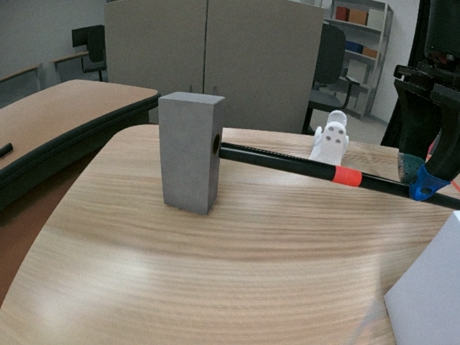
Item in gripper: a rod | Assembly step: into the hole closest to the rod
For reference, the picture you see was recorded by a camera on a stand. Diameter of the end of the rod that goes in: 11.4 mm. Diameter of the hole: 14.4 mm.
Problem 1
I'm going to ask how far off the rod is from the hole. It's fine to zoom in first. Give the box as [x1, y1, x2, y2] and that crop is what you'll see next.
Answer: [190, 90, 290, 190]
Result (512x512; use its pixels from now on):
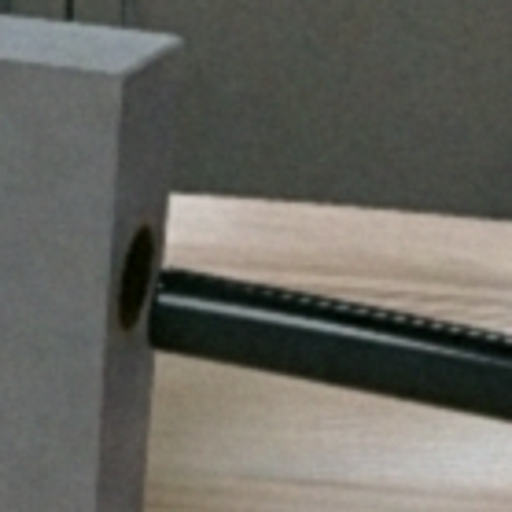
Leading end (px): (153, 306)
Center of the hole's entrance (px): (136, 278)
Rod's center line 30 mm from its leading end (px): (378, 352)
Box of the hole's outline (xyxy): [118, 223, 153, 332]
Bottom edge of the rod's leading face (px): (145, 349)
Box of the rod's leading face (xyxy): [142, 264, 163, 349]
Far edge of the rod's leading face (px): (159, 307)
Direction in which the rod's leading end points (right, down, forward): [-0.98, -0.20, 0.08]
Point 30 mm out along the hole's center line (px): (364, 323)
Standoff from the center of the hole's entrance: 2.4 mm
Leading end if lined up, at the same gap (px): (154, 281)
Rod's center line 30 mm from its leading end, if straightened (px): (378, 352)
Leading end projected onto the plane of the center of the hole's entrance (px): (135, 303)
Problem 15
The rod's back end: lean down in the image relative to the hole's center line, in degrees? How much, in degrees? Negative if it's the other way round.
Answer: 0
